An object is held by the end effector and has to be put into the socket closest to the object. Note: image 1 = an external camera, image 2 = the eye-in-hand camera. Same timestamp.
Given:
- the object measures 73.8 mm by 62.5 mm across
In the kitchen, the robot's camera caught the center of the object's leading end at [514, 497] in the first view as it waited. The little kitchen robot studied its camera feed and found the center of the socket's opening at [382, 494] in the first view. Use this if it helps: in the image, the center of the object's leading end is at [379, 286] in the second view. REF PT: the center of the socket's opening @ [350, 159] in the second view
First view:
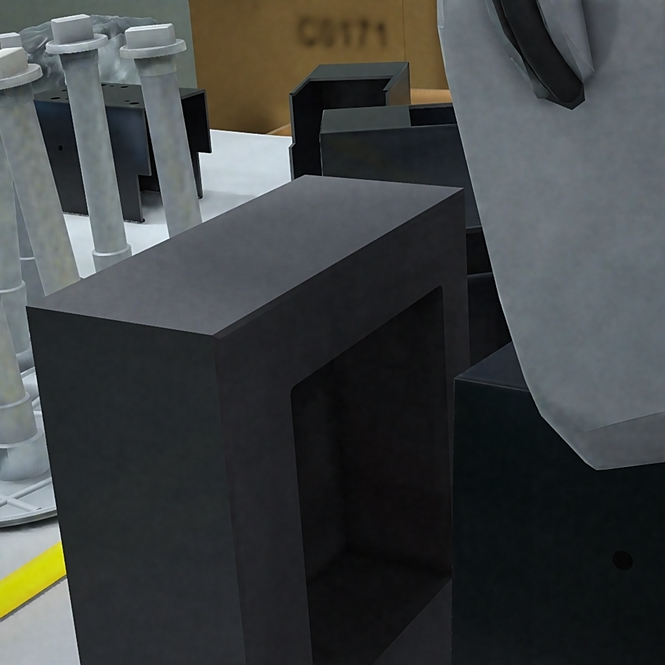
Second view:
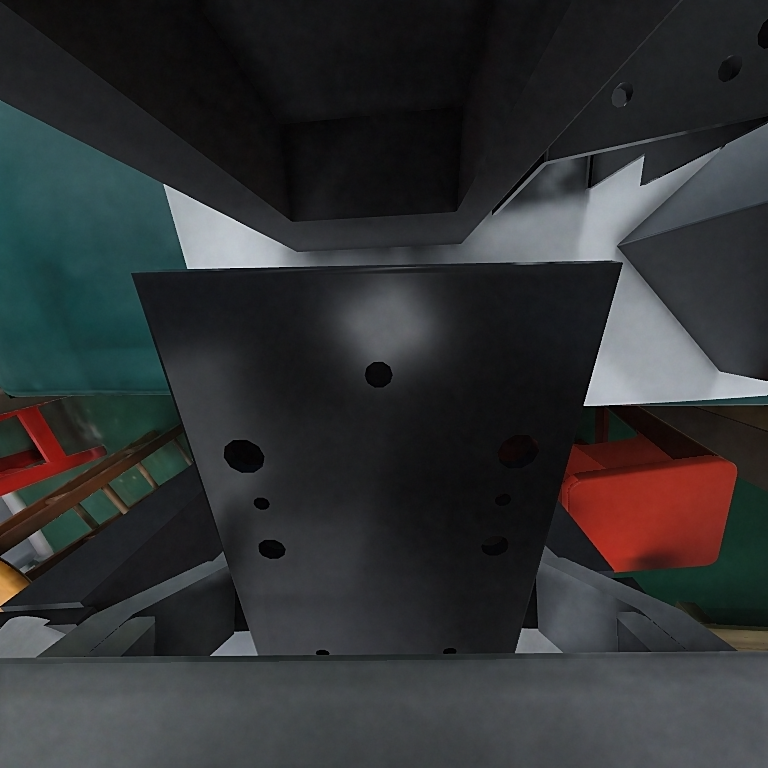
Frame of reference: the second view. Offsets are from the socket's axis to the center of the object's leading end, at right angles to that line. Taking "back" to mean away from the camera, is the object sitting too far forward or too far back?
too far forward
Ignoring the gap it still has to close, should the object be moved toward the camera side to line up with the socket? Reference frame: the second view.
No
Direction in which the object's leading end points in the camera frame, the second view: [-0.02, -0.95, -0.32]
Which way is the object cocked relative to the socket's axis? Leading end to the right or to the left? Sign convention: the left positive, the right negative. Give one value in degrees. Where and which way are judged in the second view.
0
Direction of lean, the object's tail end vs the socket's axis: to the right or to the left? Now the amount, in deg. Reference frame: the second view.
0 degrees
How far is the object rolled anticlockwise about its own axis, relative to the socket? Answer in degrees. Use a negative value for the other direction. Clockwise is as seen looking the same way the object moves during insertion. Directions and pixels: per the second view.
-5
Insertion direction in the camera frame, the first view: [-0.86, -0.13, 0.50]
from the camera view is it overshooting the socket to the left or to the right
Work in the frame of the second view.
to the right
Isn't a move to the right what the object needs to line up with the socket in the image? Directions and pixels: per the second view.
No
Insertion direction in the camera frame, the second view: [-0.03, -0.95, -0.31]
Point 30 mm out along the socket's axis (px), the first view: [506, 520]
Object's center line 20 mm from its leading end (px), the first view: [603, 516]
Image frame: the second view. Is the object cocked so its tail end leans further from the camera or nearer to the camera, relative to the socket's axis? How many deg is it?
0 degrees
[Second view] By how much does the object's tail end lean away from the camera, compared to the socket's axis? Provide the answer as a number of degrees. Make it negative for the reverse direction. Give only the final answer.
0
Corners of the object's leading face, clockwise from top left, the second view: [122, 268], [630, 258], [455, 291], [307, 294]
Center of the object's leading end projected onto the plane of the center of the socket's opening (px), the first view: [395, 473]
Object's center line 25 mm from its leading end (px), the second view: [381, 374]
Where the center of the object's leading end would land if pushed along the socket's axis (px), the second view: [376, 152]
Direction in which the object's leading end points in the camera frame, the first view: [-0.86, -0.14, 0.50]
